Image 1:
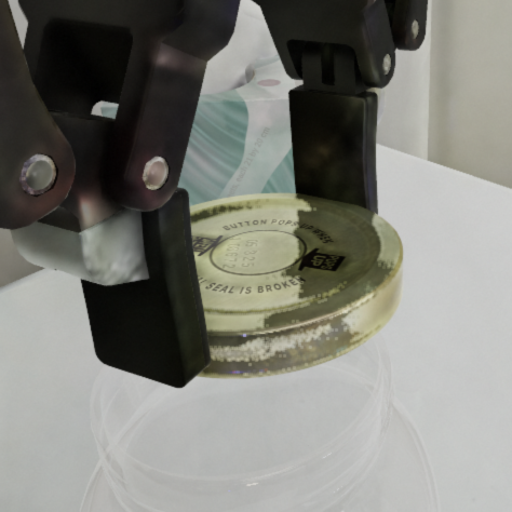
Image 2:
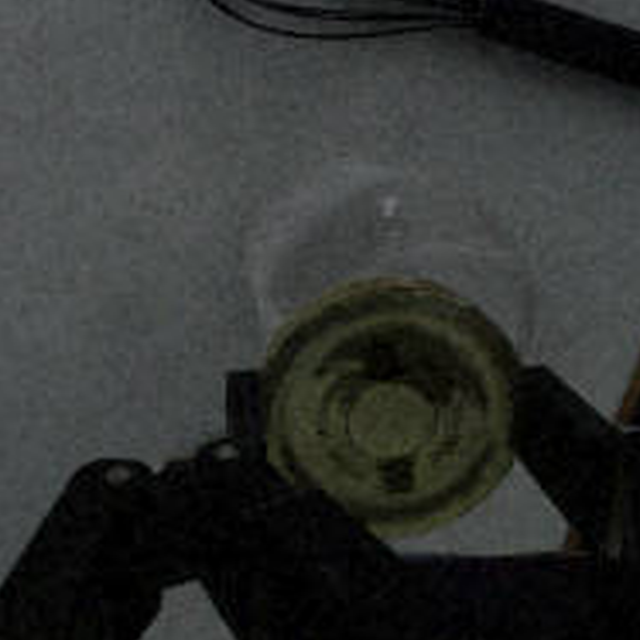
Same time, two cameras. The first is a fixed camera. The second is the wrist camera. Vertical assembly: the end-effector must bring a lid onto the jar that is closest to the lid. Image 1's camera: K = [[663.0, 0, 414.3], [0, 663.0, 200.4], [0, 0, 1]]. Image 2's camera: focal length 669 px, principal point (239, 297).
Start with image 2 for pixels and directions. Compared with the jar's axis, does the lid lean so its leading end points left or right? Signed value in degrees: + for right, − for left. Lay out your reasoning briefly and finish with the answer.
Leading end at (380, 401)
10 mm back along its center line: (390, 420)
If it were straight, that would be at (392, 419)
The difference has a component of 2.6 px left
At about 4.17 px/mm, that's 2.6 / 4.17 = 0.6 mm
Its rear end leans asin(0.6 / 10) = 3° that way, so its leading end points right
=> 3
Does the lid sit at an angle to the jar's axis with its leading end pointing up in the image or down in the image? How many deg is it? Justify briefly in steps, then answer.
Leading end at (380, 401)
10 mm back along its center line: (390, 420)
If it were straight, that would be at (392, 419)
The difference has a component of 1.1 px down in the image
At about 3.91 px/mm, that's 1.1 / 3.91 = 0.3 mm
Its rear end leans asin(0.3 / 10) = 2° that way, so its leading end points up in the image
=> up, 2°
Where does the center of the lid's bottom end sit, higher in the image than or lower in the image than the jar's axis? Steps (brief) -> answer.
Leading end at (380, 401), jar at (452, 360)
Gap along the axis ≈ 4.1 mm
Pushed straight on, it lands at (376, 395)
Its miss has a component of 33.1 px down in the image
Scale that way ≈ 3.68 px/mm
Offset = 33.1 / 3.68 = 9.0 mm
=> lower
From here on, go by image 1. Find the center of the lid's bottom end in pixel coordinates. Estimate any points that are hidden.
(263, 288)
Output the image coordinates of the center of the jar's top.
(245, 364)
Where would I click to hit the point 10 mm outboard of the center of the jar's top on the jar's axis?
(240, 326)
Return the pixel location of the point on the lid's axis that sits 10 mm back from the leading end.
(260, 251)
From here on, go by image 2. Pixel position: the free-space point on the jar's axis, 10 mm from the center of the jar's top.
(468, 374)
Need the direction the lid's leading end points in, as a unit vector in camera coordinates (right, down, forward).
[-0.01, -0.29, 0.96]
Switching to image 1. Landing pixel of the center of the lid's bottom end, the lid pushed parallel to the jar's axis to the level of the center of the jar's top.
(265, 303)
